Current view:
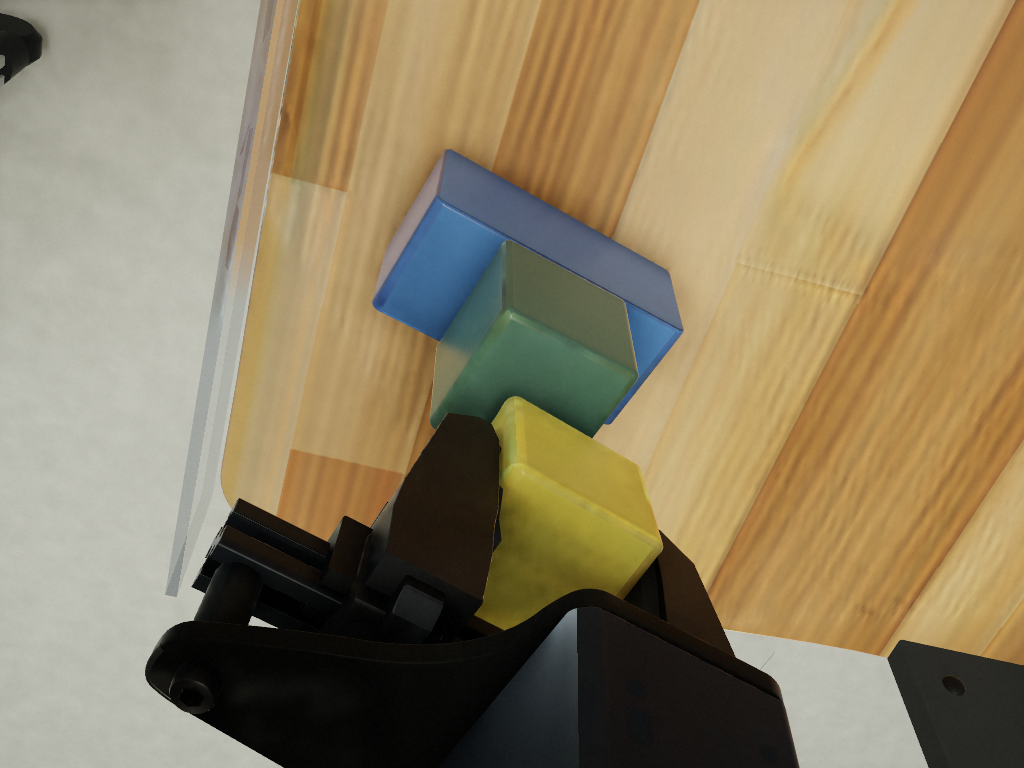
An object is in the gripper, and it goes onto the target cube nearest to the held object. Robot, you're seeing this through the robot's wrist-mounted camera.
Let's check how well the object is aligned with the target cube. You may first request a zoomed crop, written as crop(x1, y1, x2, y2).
crop(340, 190, 830, 680)
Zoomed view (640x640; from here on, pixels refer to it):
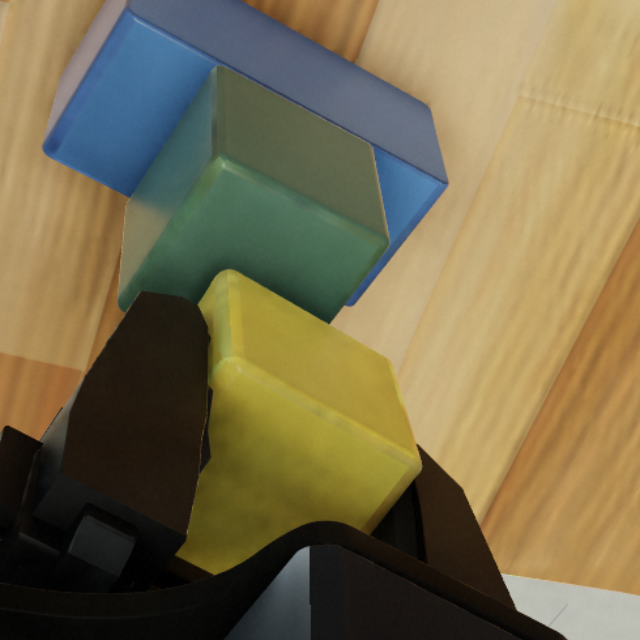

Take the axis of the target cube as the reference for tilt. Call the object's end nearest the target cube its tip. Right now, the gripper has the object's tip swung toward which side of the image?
Left

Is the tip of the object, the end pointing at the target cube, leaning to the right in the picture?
No

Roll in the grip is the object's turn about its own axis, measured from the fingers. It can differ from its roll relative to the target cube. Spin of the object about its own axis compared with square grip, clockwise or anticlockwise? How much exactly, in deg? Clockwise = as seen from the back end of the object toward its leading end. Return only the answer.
1° clockwise

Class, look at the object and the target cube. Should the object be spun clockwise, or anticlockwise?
anticlockwise

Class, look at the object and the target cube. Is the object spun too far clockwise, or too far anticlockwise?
clockwise

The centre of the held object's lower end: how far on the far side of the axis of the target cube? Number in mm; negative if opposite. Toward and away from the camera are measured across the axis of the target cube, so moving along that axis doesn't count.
13.6

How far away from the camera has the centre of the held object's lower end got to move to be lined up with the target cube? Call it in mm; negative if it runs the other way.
-13.6

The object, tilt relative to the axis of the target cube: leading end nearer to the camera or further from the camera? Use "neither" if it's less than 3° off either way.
Further

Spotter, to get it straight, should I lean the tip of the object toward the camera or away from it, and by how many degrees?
Toward the camera, 11°
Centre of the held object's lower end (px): (254, 393)
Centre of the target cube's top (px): (251, 279)
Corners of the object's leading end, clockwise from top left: (223, 260), (399, 362), (282, 516), (111, 424)
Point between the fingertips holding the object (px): (254, 439)
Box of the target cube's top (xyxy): [112, 154, 395, 391]
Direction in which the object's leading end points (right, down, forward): [-0.02, -0.38, 0.92]
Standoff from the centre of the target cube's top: 9.1 mm
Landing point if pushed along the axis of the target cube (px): (253, 355)
